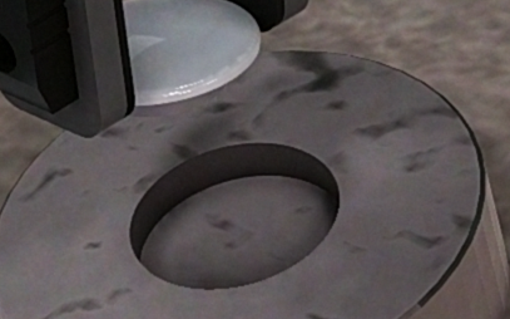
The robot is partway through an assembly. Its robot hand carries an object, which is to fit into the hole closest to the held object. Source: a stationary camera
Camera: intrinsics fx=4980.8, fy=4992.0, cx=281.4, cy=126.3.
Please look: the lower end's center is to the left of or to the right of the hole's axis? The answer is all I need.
left
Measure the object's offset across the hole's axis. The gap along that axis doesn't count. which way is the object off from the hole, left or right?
left
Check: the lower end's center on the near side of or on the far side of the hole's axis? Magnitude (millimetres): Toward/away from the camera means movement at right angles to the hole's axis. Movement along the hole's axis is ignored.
14.0 mm to the far side
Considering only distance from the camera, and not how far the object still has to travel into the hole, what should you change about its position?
Move it closer to the camera
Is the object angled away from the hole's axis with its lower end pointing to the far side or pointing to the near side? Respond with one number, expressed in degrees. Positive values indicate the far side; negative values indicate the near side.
-10
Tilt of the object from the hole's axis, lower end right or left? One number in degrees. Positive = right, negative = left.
-7
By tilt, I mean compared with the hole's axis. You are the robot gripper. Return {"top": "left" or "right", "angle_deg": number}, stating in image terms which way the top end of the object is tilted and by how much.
{"top": "right", "angle_deg": 7}
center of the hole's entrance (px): (234, 214)
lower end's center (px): (161, 83)
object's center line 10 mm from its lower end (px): (152, 20)
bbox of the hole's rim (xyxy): [129, 142, 339, 289]
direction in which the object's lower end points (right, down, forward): [0.12, 0.86, 0.49]
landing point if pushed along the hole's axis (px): (185, 163)
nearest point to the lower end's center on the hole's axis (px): (210, 134)
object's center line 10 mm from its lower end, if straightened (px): (145, 29)
